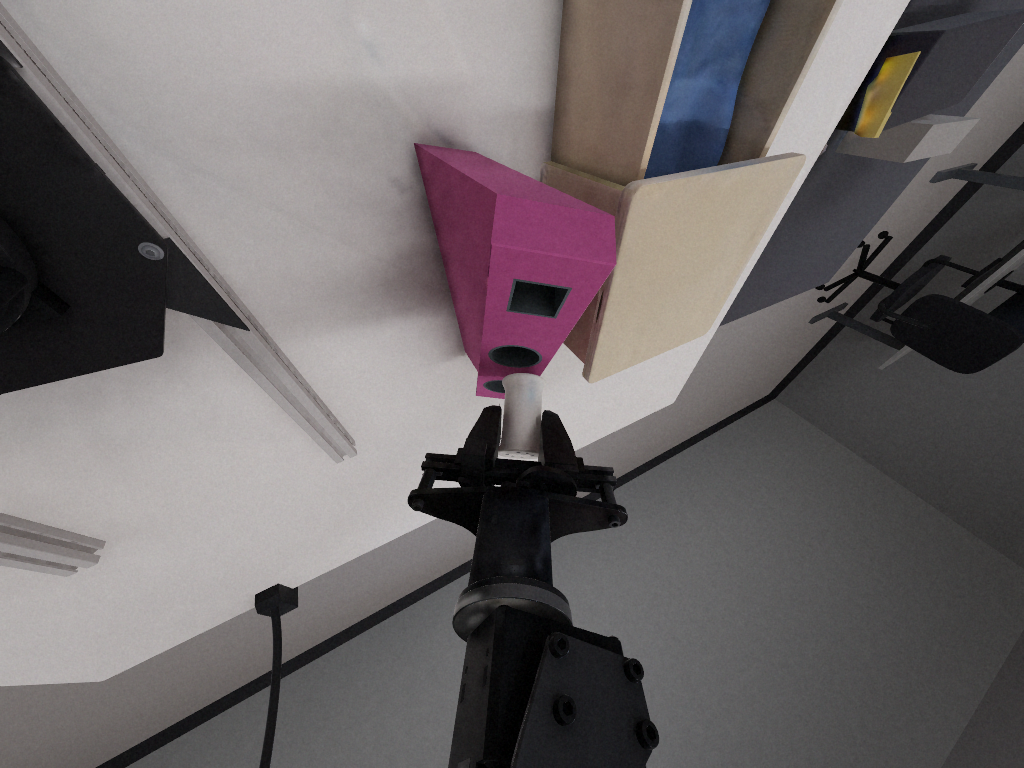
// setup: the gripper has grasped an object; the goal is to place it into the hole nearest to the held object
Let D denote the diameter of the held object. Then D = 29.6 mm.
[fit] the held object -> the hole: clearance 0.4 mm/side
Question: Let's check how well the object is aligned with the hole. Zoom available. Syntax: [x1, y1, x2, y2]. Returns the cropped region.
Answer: [410, 320, 600, 510]
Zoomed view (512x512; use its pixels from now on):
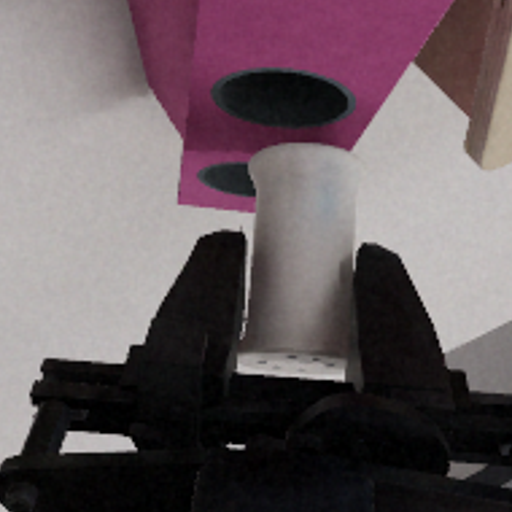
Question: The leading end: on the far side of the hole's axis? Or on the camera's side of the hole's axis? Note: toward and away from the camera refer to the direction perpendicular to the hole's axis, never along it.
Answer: far side
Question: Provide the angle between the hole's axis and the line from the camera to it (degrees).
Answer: 66
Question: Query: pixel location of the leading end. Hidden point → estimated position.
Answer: (307, 166)
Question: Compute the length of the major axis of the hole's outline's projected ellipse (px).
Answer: 130
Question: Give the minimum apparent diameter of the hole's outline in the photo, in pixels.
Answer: 53
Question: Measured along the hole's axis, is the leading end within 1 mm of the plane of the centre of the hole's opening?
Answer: no
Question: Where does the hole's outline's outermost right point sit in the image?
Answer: (348, 105)
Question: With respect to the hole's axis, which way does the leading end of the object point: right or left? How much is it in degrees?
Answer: 1 degree left
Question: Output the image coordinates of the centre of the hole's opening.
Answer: (283, 100)
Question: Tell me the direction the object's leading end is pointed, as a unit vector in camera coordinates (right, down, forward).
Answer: [0.07, -0.92, 0.38]
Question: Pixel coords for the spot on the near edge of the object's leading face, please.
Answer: (310, 141)
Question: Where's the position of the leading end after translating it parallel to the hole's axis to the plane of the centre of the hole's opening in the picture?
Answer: (310, 131)
